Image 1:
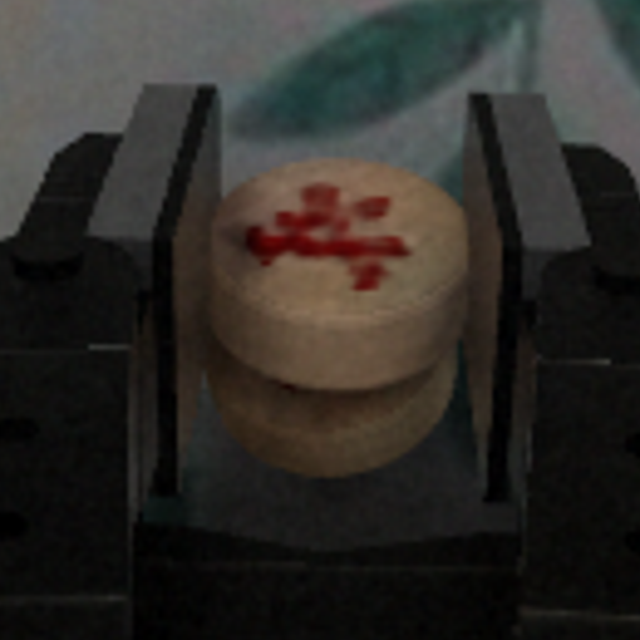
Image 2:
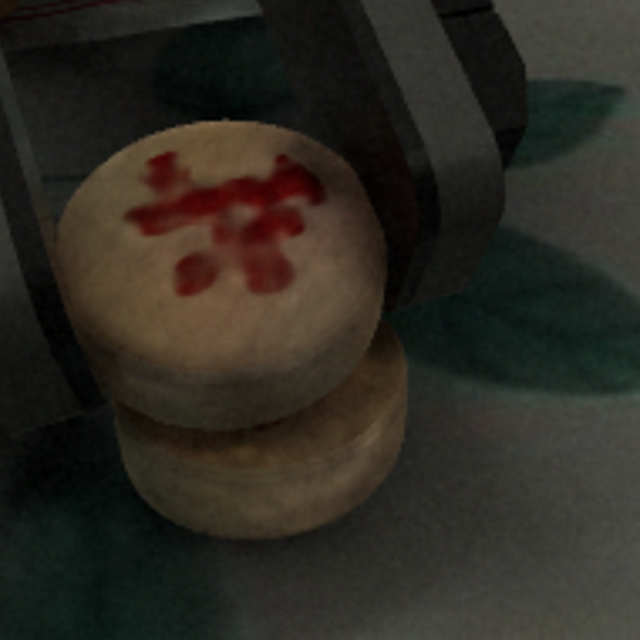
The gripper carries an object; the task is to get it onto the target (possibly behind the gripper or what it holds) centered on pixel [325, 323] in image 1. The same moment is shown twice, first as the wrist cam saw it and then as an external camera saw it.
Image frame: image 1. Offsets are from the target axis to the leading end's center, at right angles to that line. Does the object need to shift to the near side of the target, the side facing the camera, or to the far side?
far

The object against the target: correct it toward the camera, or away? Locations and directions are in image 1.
away

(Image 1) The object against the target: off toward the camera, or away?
toward the camera

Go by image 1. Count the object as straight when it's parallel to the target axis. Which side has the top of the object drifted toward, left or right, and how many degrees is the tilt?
Right, 8°

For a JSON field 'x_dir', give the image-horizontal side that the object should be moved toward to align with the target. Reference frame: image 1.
left

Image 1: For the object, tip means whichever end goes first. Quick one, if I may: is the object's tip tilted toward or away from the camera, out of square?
Toward

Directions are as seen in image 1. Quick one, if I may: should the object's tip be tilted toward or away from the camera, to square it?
Away

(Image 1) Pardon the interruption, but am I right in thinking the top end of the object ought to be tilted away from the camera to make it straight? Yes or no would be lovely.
No
